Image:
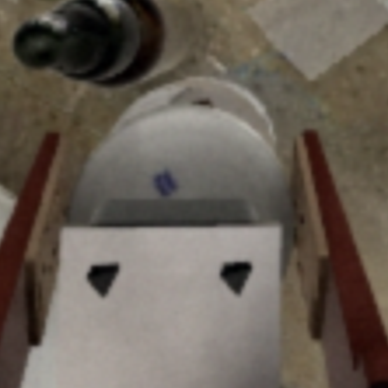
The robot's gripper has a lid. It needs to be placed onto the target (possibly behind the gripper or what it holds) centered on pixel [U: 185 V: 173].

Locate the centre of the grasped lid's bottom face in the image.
(181, 216)

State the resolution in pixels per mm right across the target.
3.4

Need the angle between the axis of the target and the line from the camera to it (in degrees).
16

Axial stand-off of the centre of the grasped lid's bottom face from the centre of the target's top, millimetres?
Can't tell exactly from this far: roughly 19 to 43 mm. A closer look would settle it.

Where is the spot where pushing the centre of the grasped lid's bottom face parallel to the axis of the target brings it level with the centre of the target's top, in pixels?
(201, 186)

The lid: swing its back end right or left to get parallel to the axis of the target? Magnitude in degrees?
10° left

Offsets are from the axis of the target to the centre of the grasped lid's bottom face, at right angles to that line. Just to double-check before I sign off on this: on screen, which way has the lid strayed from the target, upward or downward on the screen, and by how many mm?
Downward, 3.6 mm
